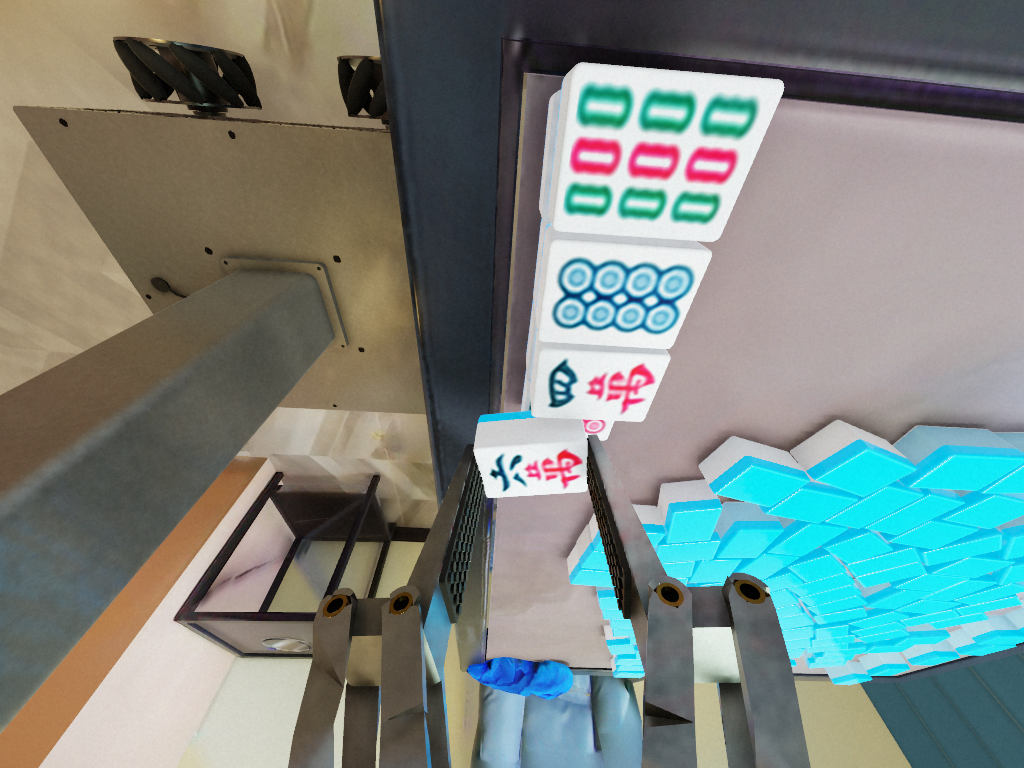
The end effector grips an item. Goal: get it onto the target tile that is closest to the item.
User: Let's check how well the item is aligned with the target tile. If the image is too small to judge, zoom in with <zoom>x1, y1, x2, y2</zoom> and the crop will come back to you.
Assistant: <zoom>360, 310, 660, 610</zoom>
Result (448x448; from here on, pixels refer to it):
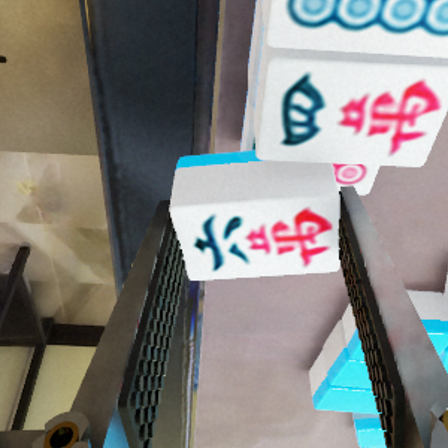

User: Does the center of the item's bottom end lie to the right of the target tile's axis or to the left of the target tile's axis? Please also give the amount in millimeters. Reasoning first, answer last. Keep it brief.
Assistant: Leading end at [256, 186], target tile at [313, 159]
Gap along the axis ≈ 10.3 mm
Pushed straight on, it lands at [255, 165]
Its miss has a component of 59.0 px to the left
Scale that way ≈ 2.69 px/mm
Offset = 59.0 / 2.69 = 21.9 mm
Answer: left, 21.9 mm

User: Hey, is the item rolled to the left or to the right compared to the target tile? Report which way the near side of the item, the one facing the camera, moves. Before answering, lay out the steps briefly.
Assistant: Across its leading end, its midline runs from [187, 191] to [326, 180]
Matched to the target tile, that would run from [186, 181] to [325, 191]
So it's rolled about 12° to the left
Answer: left

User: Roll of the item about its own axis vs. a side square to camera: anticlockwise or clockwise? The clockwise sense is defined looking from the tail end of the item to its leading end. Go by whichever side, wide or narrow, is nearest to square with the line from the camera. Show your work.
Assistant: Across its leading end, its midline runs from [187, 191] to [326, 180]
Square to the camera, that would run from [186, 188] to [326, 184]
So it's rolled about 4° anticlockwise
Answer: anticlockwise

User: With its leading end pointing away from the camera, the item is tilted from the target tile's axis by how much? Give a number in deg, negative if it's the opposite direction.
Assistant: 4

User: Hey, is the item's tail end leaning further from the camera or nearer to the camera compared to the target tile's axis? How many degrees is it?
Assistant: nearer, 4 degrees

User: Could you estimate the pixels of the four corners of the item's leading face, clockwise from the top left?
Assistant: [178, 154], [325, 141], [327, 215], [195, 224]

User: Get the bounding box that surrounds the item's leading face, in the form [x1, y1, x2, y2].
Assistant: [178, 141, 327, 224]

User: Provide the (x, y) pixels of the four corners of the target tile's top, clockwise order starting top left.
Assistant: [249, 116], [396, 126], [369, 196], [239, 189]

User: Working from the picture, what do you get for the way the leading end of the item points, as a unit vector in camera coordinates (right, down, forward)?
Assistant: [0.02, -0.57, 0.82]

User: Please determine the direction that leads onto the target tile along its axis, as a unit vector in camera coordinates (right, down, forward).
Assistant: [0.01, -0.62, 0.78]
